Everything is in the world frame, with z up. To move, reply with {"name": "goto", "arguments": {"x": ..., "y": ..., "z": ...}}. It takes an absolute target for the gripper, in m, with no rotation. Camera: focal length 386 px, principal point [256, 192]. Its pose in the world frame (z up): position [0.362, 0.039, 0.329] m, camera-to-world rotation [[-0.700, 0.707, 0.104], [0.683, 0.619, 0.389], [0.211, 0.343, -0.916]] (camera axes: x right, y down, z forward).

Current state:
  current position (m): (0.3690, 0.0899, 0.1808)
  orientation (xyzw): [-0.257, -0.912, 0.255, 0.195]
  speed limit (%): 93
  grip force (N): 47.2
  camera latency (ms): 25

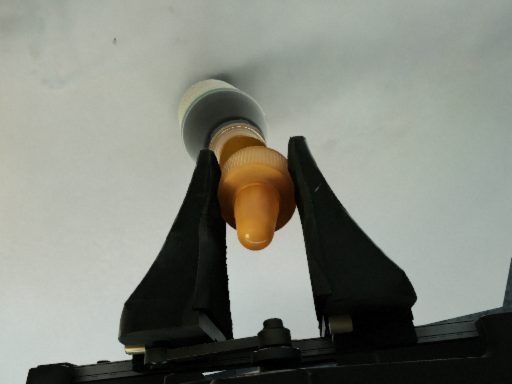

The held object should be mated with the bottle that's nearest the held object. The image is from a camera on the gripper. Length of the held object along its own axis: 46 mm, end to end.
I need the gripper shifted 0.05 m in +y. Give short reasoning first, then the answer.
Now at (0.3690, 0.0899, 0.1808)
Move by (0.0000, 0.0500, 0.0000)
x: 0.3690 + 0.0000 = 0.3690
y: 0.0899 + 0.0500 = 0.1399
z: 0.1808 + 0.0000 = 0.1808
=> {"name": "goto", "arguments": {"x": 0.3690, "y": 0.1399, "z": 0.1808}}
